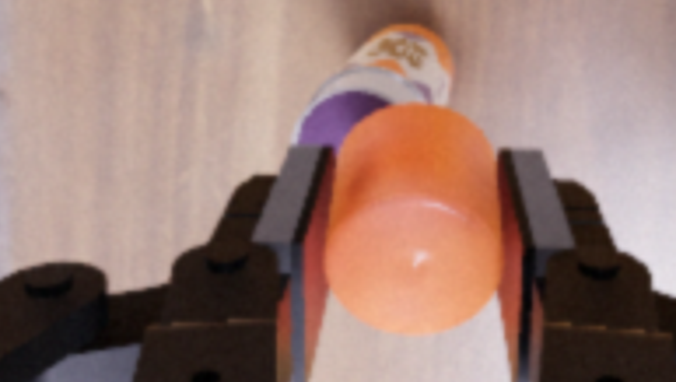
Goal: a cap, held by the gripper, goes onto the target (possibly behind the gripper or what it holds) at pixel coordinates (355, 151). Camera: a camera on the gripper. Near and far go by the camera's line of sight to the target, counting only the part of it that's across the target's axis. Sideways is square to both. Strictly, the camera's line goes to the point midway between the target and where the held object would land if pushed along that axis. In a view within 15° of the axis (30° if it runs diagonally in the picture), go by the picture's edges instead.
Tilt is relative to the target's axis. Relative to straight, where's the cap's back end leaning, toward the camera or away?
It's leaning away from the camera.
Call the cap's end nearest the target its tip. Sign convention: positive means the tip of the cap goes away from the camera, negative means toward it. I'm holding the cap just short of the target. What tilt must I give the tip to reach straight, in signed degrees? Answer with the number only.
16
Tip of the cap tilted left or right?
Left
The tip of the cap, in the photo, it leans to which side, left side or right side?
left
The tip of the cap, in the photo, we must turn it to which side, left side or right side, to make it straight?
right
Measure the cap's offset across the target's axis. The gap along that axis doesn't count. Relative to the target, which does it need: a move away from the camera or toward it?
away
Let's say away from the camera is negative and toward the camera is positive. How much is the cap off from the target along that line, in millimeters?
+6.9 mm
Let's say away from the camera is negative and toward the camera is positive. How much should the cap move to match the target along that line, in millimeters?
-6.9 mm
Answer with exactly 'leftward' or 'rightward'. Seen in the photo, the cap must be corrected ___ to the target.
leftward
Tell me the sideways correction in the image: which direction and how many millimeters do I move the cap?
Left, 11.4 mm
